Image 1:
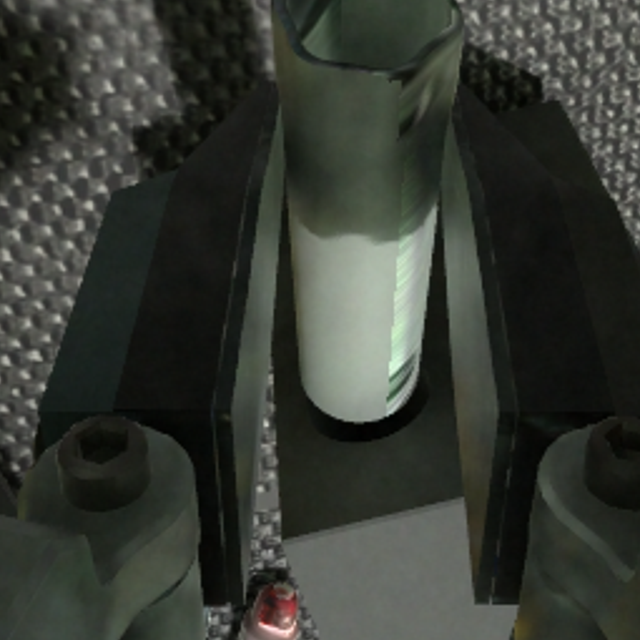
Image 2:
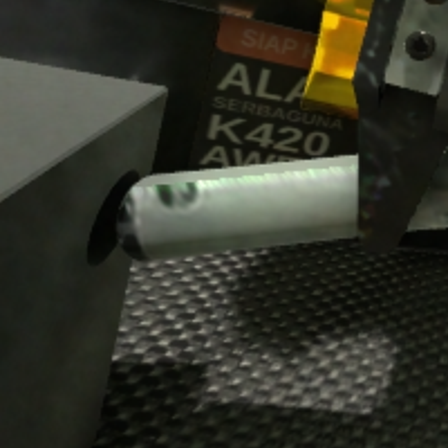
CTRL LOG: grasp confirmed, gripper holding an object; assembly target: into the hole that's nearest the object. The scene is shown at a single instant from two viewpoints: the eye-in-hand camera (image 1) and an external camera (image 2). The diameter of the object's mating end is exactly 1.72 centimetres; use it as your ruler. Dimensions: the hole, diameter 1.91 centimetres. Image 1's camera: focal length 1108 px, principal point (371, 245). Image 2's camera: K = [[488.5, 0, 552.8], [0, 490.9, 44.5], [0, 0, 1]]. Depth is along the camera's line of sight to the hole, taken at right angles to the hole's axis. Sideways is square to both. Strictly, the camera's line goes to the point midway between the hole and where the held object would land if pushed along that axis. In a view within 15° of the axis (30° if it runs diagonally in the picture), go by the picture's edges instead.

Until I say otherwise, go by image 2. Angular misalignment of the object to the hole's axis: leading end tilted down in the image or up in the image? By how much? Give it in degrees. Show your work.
Leading end at (146, 217)
50 mm back along its center line: (387, 191)
If it were straight, that would be at (388, 242)
The difference has a component of 46.9 px up in the image
At about 4.63 px/mm, that's 46.9 / 4.63 = 10.1 mm
Its back end leans asin(10.1 / 50) = 12° that way, so its leading end points down in the image
=> down, 12 deg
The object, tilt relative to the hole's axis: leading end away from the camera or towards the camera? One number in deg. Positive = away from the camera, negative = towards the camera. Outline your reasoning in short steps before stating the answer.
If it were straight, the object would be seen about 75° from end-on
It's seen about 55° from end-on
Its back end leans 75 - 55 = 20° towards the camera, so its leading end points away from the camera
=> 20
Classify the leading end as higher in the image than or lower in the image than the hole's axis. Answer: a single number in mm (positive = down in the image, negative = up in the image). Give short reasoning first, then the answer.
Leading end at (146, 217), hole at (115, 216)
Gap along the axis ≈ 5.3 mm
Pushed straight in, it lands at (116, 214)
Its miss has a component of 2.2 px up in the image
Scale that way ≈ 5.51 px/mm
Offset = 2.2 / 5.51 = 0.4 mm
=> -0.4
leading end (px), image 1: (359, 371)
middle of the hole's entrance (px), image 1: (367, 394)
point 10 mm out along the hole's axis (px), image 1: (352, 345)
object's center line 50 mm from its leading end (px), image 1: (363, 158)
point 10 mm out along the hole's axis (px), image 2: (171, 222)
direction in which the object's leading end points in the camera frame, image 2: [-0.99, 0.08, -0.09]
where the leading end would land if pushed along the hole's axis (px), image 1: (367, 396)
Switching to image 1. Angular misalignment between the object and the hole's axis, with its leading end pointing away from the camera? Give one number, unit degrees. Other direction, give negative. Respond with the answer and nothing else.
22
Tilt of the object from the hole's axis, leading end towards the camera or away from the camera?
away
